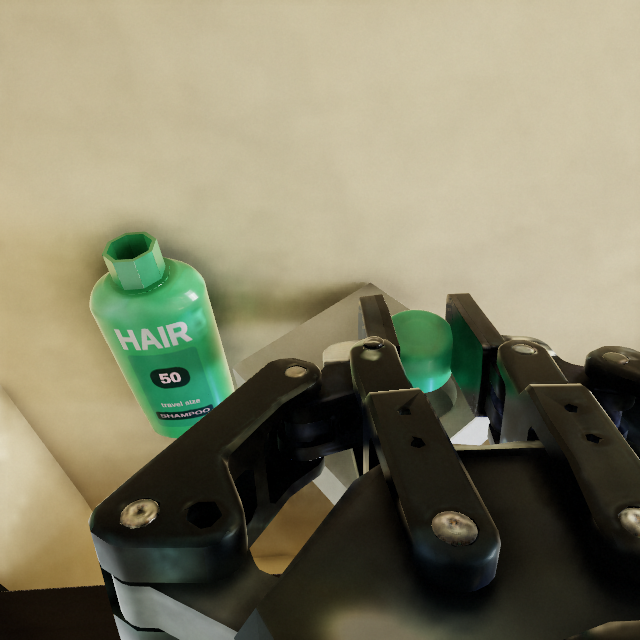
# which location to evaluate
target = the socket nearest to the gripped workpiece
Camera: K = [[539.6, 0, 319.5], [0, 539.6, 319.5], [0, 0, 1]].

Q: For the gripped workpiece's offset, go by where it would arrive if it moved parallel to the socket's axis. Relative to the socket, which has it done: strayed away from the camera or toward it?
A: away
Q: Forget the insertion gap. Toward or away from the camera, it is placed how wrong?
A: Too far away from the camera
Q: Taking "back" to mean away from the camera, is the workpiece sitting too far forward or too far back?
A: too far back
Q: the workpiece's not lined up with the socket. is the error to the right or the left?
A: to the left
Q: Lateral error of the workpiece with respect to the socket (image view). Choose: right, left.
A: Left
